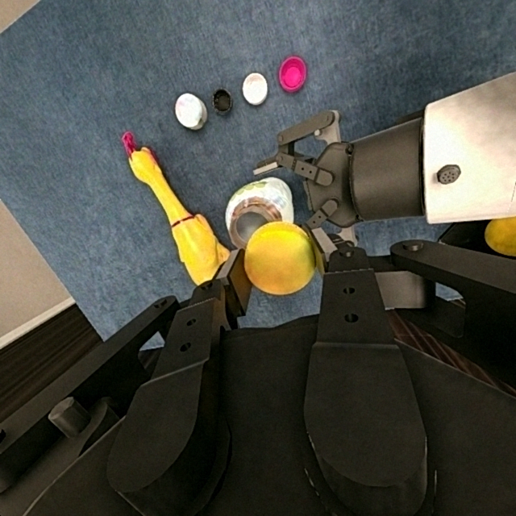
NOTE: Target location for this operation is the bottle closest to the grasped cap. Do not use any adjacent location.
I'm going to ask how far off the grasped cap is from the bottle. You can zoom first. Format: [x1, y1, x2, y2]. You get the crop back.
[190, 180, 360, 350]
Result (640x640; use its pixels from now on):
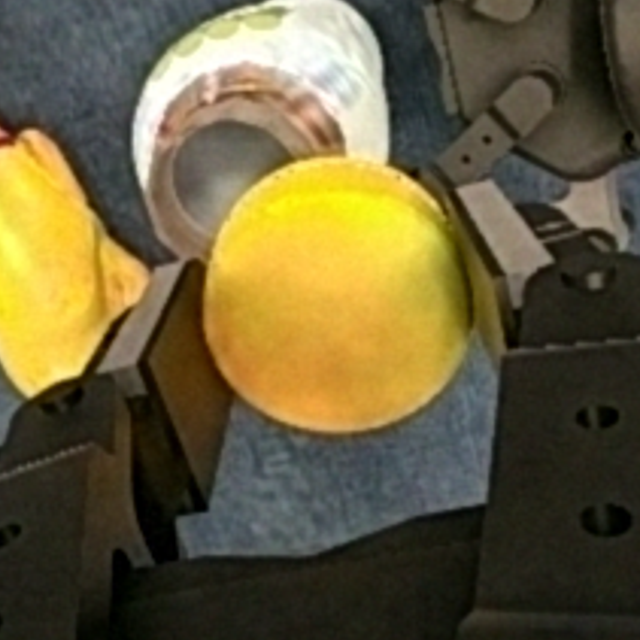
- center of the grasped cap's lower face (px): (334, 275)
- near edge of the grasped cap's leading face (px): (382, 164)
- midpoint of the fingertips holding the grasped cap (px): (335, 296)
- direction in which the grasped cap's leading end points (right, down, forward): [0.07, -0.40, 0.91]
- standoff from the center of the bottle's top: 26.4 mm
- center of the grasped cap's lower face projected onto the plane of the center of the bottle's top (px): (342, 225)

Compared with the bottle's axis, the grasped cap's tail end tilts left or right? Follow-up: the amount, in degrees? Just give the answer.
right, 4 degrees

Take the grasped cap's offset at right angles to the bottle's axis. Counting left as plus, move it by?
22.3 mm

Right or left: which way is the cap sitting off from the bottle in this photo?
right
